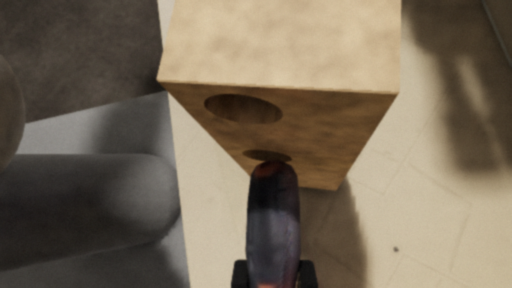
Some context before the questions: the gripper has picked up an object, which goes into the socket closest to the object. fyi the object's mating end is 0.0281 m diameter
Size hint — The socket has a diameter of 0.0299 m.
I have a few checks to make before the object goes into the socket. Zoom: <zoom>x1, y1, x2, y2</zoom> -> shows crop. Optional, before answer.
<zoom>180, 48, 420, 288</zoom>
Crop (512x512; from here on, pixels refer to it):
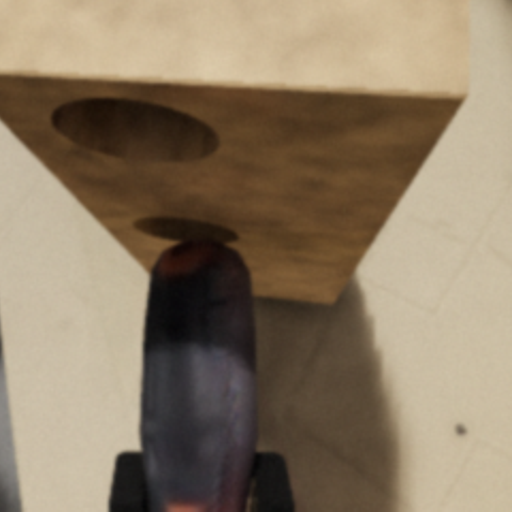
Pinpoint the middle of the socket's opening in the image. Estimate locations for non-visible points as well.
[185, 231]
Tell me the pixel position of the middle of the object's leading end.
[199, 241]
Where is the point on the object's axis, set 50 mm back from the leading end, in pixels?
[201, 446]
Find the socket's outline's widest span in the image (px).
107 px
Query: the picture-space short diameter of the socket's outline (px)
24 px
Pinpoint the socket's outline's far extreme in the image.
[184, 242]
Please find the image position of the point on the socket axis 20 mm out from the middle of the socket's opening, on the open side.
[176, 302]
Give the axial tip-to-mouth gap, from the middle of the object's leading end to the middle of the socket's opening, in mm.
5.2 mm
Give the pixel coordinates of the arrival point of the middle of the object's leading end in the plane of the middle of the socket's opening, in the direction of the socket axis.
[202, 221]
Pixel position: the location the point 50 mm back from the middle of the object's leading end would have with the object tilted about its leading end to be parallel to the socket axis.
[175, 444]
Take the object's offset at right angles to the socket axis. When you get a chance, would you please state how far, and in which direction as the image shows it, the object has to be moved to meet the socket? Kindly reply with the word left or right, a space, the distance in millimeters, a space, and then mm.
left 4.1 mm
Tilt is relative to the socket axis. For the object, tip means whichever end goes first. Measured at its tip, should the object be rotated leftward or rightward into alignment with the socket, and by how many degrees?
Rightward, 7°
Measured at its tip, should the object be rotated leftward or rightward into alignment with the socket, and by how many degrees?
Rightward, 7°
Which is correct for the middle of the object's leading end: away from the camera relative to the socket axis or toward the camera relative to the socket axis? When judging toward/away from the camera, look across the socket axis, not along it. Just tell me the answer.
toward
